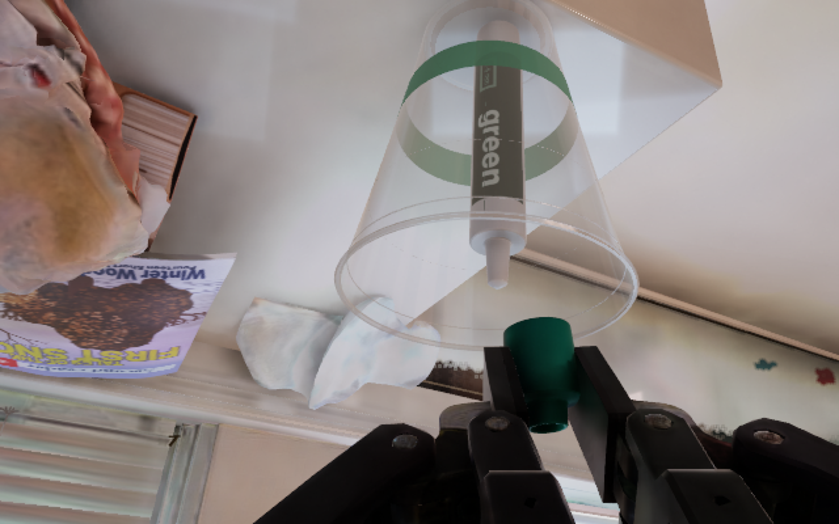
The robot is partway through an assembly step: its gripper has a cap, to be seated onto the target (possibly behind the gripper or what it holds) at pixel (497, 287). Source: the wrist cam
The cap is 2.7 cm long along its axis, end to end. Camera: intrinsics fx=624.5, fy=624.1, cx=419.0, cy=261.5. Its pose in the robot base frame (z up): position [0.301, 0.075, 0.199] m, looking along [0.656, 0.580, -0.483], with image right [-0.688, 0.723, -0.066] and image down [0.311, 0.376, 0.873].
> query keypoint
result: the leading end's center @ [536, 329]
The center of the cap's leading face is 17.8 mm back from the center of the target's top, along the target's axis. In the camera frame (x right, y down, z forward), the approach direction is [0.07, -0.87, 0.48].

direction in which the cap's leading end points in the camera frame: [0.00, -0.86, 0.52]

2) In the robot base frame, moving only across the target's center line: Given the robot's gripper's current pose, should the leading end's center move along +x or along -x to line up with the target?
+x

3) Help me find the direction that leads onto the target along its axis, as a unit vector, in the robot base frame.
[0.00, 0.00, -1.00]

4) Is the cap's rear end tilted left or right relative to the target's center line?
right

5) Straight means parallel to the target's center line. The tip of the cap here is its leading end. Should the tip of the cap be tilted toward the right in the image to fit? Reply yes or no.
yes
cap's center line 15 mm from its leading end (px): [542, 381]
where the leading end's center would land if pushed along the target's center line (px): [534, 271]

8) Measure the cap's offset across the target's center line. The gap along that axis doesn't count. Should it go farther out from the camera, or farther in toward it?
Farther out from the camera, 10.0 mm.

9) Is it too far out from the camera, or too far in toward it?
Too far in toward the camera, 10.0 mm.

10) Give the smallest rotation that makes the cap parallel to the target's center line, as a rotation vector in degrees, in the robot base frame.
[1, 4, 0]

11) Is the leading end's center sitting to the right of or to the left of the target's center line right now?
right

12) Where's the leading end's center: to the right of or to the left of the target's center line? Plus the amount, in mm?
10.9 mm right
